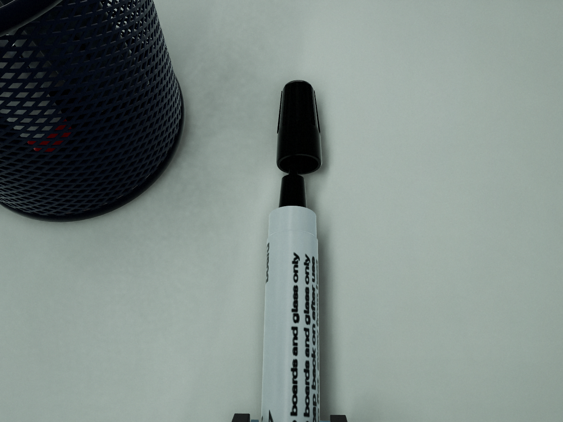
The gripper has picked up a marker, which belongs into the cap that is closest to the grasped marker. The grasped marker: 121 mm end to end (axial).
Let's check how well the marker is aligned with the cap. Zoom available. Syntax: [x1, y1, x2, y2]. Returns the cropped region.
[230, 120, 340, 230]
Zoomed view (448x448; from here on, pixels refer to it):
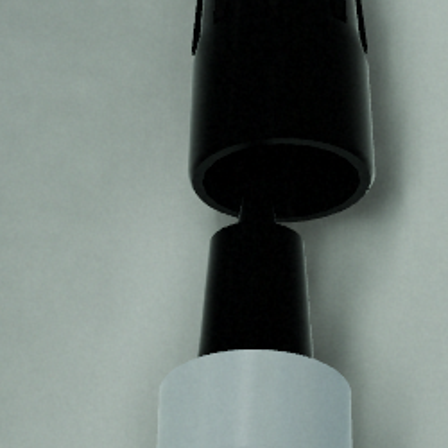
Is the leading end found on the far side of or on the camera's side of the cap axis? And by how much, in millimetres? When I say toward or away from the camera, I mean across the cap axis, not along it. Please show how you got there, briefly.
Leading end at [257, 184], cap at [281, 181]
Gap along the axis ≈ 1.5 mm
Pushed straight in, it lands at [257, 168]
Its miss has a component of 13.4 px towards the camera
Scale that way ≈ 5.55 px/mm
Offset = 13.4 / 5.55 = 2.4 mm
Final answer: 2.4 mm to the camera's side
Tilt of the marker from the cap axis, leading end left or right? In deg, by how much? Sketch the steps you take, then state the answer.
Leading end at [257, 184]
20 mm back along its center line: [255, 394]
If it were straight, that would be at [259, 400]
The difference has a component of 4.2 px left
At about 12.25 px/mm, that's 4.2 / 12.25 = 0.3 mm
Its rear end leans asin(0.3 / 20) = 1° that way, so its leading end points right
Final answer: 1 degree right
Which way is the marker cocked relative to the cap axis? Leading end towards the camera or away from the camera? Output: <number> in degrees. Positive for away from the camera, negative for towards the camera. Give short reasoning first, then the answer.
If it were straight, the marker would be seen about 62° from end-on
It's seen about 58° from end-on
Its rear end leans 62 - 58 = 4° towards the camera, so its leading end points away from the camera
Final answer: +4
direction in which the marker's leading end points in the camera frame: [0.02, -0.89, 0.46]
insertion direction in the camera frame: [0.00, -0.91, 0.40]
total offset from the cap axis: 3.2 mm
